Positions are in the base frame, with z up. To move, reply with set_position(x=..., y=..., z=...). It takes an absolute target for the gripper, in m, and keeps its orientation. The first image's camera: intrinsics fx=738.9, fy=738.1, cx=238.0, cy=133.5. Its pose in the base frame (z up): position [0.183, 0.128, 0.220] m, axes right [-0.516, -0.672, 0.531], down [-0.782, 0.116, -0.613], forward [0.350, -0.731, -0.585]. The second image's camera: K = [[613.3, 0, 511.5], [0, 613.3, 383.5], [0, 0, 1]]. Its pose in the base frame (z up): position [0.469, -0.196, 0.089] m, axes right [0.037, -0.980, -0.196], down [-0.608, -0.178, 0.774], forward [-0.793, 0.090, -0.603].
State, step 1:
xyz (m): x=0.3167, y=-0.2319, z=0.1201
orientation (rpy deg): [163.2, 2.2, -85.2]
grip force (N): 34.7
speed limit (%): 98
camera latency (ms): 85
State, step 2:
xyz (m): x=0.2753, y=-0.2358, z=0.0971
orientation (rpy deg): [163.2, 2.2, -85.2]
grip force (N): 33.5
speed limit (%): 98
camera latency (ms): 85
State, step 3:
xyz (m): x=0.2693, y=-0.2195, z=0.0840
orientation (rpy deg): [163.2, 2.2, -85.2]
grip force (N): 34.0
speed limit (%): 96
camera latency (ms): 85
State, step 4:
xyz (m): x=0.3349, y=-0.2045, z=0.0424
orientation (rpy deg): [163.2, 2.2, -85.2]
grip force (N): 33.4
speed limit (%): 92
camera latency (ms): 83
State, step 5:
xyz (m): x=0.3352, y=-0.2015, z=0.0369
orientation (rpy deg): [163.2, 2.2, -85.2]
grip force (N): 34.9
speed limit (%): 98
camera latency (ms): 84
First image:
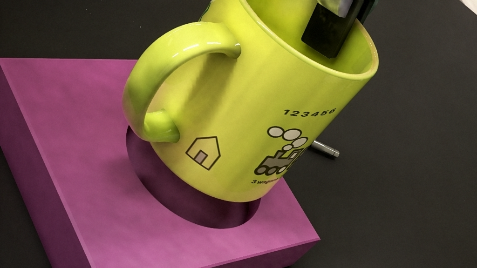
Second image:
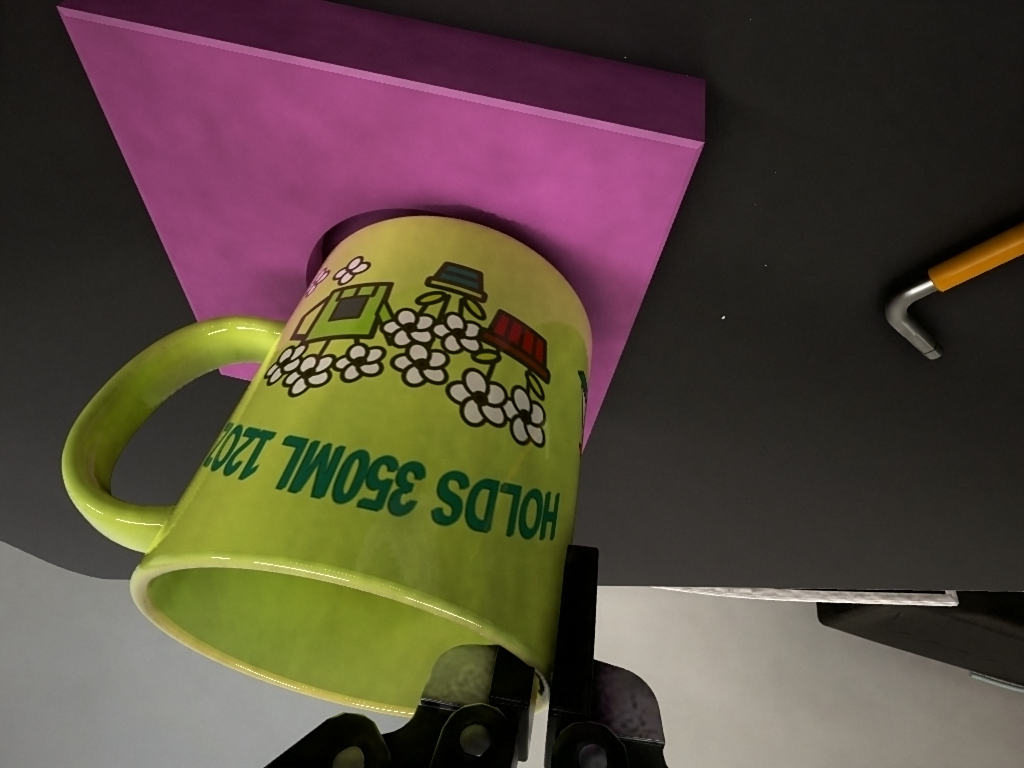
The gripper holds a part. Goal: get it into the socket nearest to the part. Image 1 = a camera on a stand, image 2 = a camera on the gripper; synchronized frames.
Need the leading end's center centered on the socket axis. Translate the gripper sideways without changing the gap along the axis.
set_position(x=0.3295, y=-0.1932, z=0.0369)

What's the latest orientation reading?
[163.2, 2.2, -85.2]

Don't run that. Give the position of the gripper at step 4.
x=0.3349, y=-0.2045, z=0.0424

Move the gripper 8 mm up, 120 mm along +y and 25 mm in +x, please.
set_position(x=0.3602, y=-0.0815, z=0.0449)
